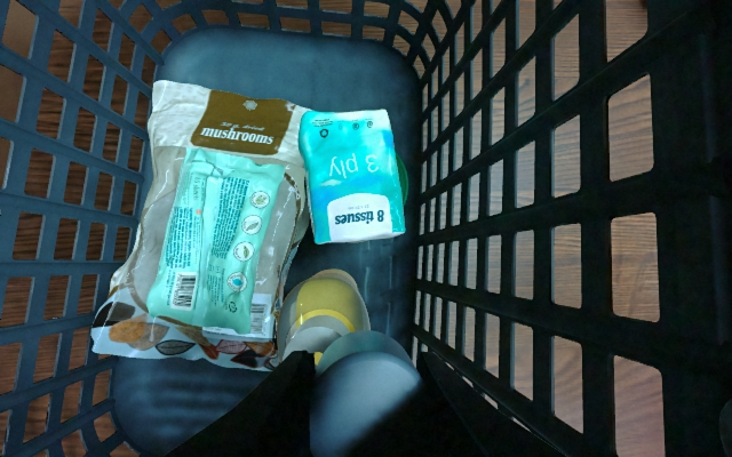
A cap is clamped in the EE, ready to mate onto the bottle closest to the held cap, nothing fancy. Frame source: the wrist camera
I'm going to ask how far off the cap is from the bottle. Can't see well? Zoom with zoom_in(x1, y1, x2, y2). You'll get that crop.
zoom_in(220, 167, 510, 457)
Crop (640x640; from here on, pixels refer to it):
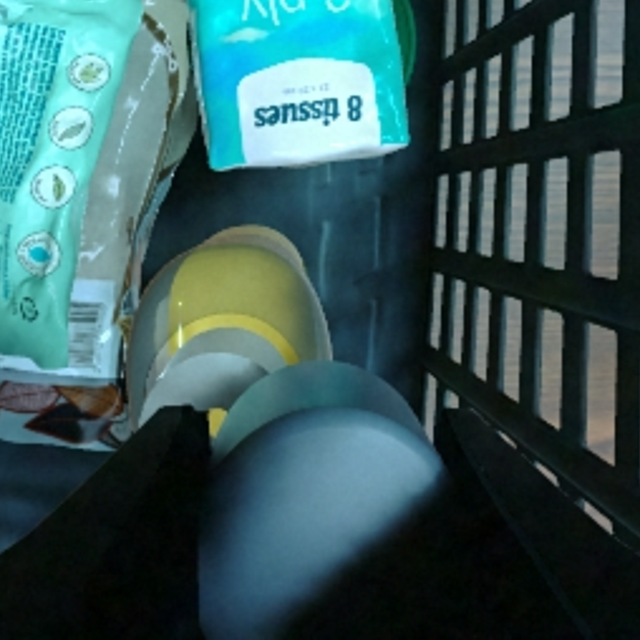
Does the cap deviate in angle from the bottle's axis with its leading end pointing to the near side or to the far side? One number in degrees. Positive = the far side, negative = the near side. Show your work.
If it were straight, the cap would be seen about 20° from end-on
It's seen about 19° from end-on
Its tail end leans 20 - 19 = 1° to the near side, so its leading end points to the far side
Answer: 1
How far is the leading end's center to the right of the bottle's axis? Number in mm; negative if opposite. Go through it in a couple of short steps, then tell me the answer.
Leading end at (320, 475), bottle at (215, 433)
Gap along the axis ≈ 18.9 mm
Pushed straight on, it lands at (314, 434)
Its miss has a component of 98.2 px right
Scale that way ≈ 5.92 px/mm
Offset = 98.2 / 5.92 = 16.6 mm
Answer: 16.6
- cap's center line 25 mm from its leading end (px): (331, 557)
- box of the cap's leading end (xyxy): [208, 360, 431, 595]
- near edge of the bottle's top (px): (220, 352)
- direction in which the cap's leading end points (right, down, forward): [-0.05, 0.12, 0.99]
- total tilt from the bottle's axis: 1°
